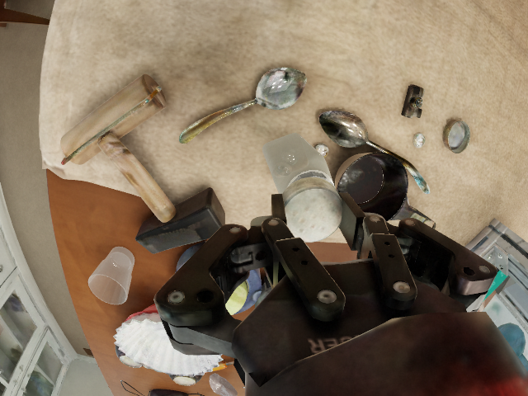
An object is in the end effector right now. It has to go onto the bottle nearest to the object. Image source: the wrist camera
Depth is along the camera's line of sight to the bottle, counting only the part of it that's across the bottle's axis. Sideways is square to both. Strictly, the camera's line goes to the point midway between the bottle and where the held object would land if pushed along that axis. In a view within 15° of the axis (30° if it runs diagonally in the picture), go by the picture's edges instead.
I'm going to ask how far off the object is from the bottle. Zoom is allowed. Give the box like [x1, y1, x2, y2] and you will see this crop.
[240, 130, 380, 270]
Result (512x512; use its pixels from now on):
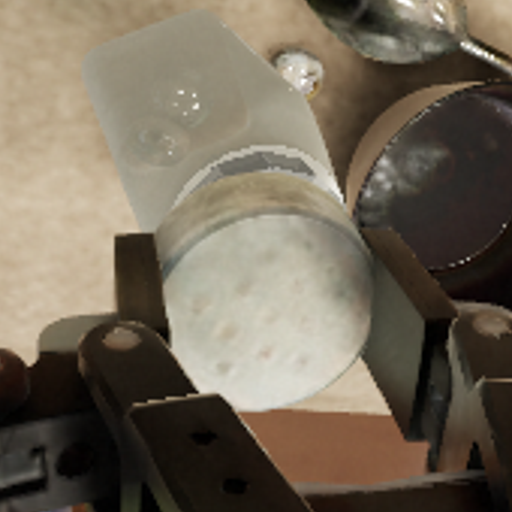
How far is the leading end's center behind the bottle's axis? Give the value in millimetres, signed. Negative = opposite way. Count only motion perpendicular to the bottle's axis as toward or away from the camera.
-4.9
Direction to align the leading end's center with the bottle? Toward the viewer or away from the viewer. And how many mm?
4.9 mm away
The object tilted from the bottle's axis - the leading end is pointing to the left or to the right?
Right
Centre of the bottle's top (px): (268, 252)
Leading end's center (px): (251, 271)
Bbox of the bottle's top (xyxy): [180, 168, 351, 331]
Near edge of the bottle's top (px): (228, 181)
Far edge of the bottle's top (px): (304, 318)
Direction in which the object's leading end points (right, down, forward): [-0.02, -0.48, 0.88]
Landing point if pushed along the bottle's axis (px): (237, 245)
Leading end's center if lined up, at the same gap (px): (284, 279)
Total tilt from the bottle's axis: 5.0 degrees
